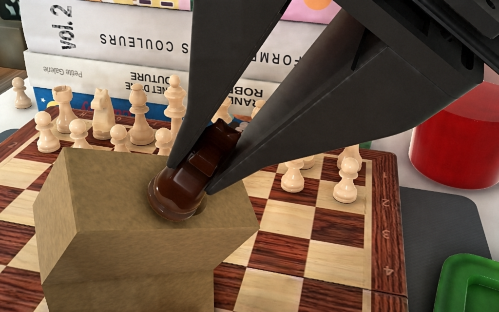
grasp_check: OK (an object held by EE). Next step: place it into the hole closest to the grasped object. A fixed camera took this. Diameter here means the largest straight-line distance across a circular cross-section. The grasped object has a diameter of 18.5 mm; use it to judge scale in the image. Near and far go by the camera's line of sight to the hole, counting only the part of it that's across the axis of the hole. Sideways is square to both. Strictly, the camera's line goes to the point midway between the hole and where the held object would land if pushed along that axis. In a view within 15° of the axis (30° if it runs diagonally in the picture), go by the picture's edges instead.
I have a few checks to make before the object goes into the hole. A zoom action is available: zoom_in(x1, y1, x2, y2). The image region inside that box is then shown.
zoom_in(80, 90, 260, 270)
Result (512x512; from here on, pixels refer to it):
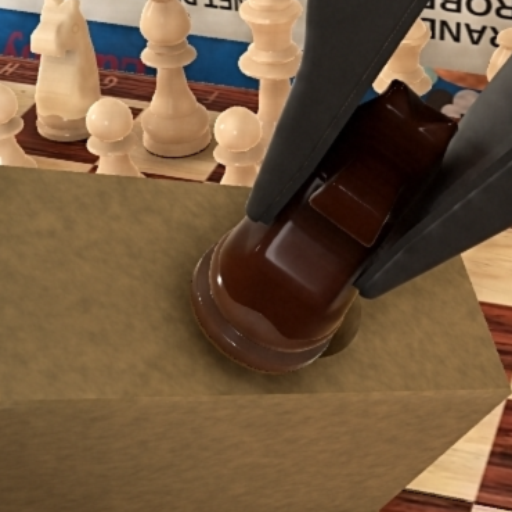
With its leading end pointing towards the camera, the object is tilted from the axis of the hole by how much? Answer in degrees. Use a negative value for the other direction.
0
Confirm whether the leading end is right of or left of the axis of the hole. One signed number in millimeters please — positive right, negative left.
-2
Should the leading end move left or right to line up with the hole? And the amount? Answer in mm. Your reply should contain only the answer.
Right, 2 mm
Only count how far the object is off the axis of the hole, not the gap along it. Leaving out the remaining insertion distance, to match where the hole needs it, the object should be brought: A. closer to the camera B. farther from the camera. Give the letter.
B
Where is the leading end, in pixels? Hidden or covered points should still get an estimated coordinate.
(259, 308)
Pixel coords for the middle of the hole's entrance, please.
(293, 290)
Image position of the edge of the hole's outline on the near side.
(255, 335)
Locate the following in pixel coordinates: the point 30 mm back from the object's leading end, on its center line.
(383, 161)
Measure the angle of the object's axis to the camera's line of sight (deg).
43°
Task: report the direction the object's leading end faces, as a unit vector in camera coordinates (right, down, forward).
[-0.55, 0.58, 0.60]
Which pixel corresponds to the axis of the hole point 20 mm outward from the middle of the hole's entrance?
(371, 199)
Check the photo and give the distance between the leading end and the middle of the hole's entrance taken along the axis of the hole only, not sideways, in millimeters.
2 mm
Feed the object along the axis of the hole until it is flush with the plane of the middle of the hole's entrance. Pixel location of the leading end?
(250, 319)
